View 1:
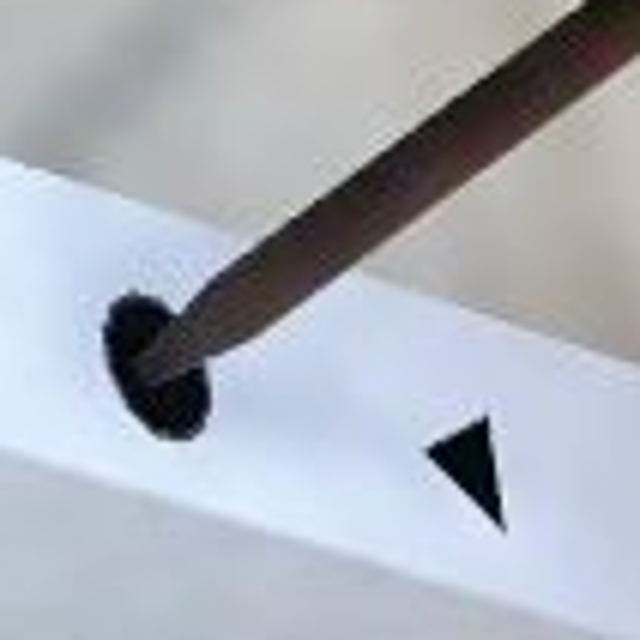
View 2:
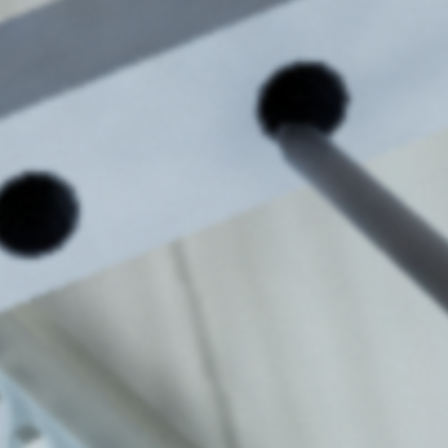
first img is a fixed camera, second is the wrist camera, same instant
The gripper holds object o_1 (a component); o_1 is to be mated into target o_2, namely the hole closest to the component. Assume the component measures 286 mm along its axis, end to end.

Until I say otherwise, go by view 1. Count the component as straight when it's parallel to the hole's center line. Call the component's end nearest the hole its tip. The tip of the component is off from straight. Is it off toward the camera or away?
toward
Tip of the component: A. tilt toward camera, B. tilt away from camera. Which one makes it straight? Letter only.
B
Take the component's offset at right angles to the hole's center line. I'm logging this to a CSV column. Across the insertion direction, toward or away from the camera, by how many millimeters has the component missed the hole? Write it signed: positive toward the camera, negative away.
3.4
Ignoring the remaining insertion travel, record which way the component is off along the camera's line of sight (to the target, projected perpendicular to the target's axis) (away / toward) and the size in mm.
Toward, 3.4 mm
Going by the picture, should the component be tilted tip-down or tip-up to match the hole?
tip-up
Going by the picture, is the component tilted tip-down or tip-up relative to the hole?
tip-down
